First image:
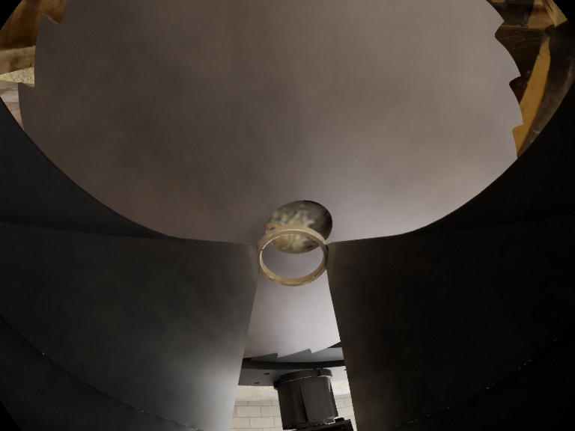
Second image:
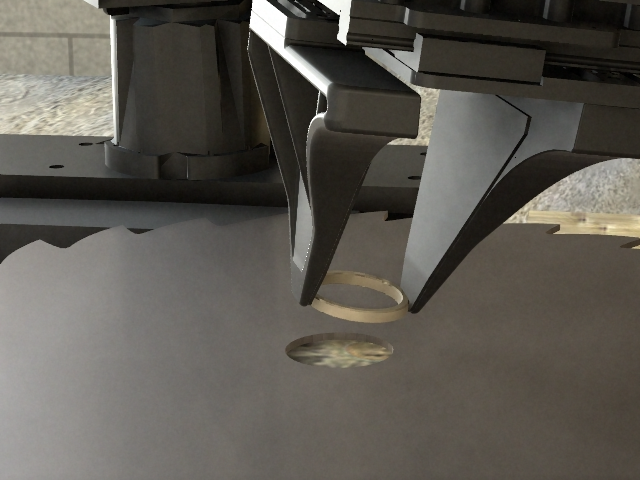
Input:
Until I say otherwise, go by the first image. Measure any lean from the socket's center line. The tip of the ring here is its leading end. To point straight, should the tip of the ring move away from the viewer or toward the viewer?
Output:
toward
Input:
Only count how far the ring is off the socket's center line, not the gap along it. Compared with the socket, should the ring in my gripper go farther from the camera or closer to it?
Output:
It should go closer to the camera.
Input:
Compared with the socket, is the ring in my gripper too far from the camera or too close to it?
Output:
It's too far from the camera.
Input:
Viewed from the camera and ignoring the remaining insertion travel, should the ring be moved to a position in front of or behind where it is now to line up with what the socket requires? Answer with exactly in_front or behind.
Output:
in_front
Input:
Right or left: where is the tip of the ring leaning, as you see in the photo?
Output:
right
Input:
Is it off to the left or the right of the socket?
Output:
left
